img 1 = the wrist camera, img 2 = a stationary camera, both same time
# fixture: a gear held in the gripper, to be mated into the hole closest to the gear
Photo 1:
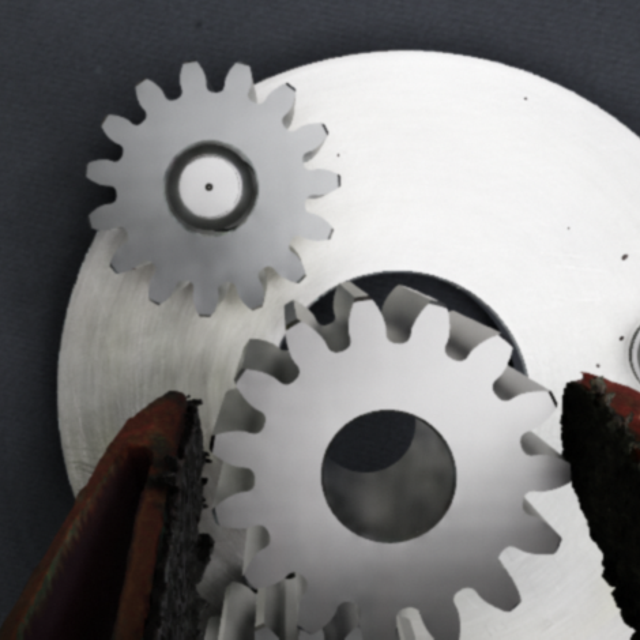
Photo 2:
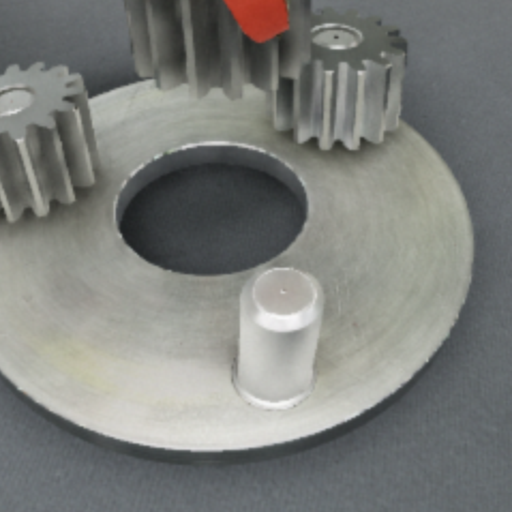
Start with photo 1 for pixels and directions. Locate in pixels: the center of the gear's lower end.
(364, 421)

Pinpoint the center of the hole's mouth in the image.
(397, 400)

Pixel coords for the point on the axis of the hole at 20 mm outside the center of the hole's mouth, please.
(414, 428)

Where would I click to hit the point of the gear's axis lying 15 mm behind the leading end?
(377, 451)

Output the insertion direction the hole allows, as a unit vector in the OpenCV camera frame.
[0.07, -0.04, 1.00]

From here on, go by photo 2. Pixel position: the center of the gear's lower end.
(221, 53)

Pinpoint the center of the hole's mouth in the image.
(211, 200)

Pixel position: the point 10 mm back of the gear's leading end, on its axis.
(218, 15)

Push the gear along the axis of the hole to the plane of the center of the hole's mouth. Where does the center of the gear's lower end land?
(228, 173)

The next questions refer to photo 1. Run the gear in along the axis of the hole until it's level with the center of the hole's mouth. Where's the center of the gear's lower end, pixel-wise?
(344, 371)

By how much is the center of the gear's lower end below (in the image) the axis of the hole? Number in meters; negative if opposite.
-0.0055

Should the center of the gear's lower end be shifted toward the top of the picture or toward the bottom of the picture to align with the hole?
down

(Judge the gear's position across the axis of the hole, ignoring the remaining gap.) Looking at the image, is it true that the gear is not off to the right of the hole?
Yes

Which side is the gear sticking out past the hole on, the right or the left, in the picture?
left
